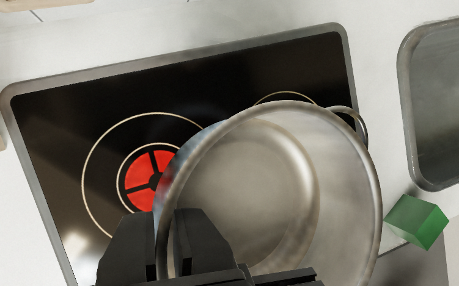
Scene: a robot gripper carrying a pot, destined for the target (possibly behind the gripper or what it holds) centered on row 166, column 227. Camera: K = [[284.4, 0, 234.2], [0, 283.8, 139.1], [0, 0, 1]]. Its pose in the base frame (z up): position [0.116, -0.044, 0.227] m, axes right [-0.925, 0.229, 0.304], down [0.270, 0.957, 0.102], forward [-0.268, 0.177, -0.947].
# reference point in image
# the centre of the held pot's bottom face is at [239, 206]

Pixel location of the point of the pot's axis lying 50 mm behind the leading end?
[288, 233]
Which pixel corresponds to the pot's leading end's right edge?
[301, 197]
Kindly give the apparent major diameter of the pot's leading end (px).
159 px
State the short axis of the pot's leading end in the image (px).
136 px
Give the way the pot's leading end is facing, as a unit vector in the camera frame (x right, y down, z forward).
[-0.44, -0.03, 0.90]
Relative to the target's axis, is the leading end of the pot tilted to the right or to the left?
left
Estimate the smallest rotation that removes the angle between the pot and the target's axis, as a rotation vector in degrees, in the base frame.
[-2, 9, 0]
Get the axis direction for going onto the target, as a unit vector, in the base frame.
[0.00, 0.00, -1.00]
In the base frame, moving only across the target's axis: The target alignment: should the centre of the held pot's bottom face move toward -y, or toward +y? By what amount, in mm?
-y, 9.9 mm
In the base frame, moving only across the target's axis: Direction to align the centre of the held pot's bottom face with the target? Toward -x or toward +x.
-x
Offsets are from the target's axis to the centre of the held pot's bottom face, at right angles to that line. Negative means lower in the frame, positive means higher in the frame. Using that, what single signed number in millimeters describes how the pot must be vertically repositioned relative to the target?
+12.7 mm
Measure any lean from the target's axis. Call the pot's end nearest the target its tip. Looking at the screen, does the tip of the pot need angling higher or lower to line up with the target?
Higher
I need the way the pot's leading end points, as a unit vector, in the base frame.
[0.15, 0.03, -0.99]
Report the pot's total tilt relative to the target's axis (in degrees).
9°
